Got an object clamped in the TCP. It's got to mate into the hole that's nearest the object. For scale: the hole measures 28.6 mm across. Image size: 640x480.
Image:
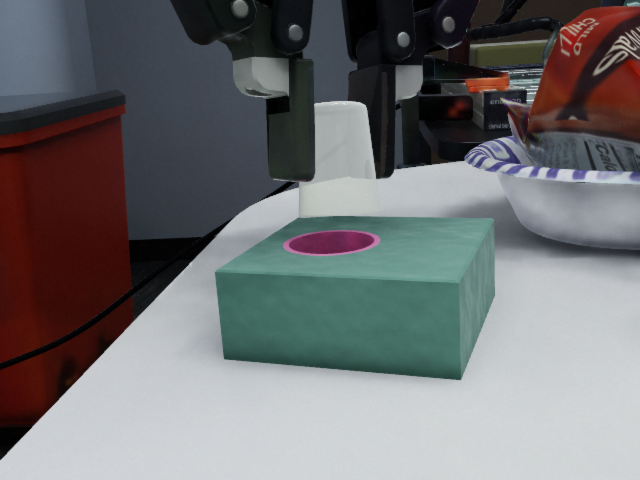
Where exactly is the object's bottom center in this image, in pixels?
(339, 215)
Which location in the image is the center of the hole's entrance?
(331, 242)
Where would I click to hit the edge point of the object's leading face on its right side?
(380, 213)
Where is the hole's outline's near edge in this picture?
(332, 253)
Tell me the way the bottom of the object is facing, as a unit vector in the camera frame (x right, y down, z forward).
[0.06, 1.00, 0.02]
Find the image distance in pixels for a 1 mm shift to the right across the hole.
3.0
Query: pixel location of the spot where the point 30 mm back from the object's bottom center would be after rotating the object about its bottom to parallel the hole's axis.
(334, 123)
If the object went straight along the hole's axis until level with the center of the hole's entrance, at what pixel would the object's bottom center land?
(341, 243)
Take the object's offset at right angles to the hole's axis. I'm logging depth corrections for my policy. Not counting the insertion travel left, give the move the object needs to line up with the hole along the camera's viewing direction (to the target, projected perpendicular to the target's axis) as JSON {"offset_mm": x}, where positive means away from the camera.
{"offset_mm": 3}
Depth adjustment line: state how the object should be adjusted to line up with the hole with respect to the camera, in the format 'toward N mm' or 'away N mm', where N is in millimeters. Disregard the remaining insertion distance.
away 3 mm
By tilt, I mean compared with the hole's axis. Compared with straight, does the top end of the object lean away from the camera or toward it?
away
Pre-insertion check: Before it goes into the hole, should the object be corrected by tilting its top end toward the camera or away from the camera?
Its top end should be tilted 13.2° toward the camera.
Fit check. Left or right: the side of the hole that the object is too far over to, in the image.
Right
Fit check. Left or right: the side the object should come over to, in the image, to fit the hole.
Left
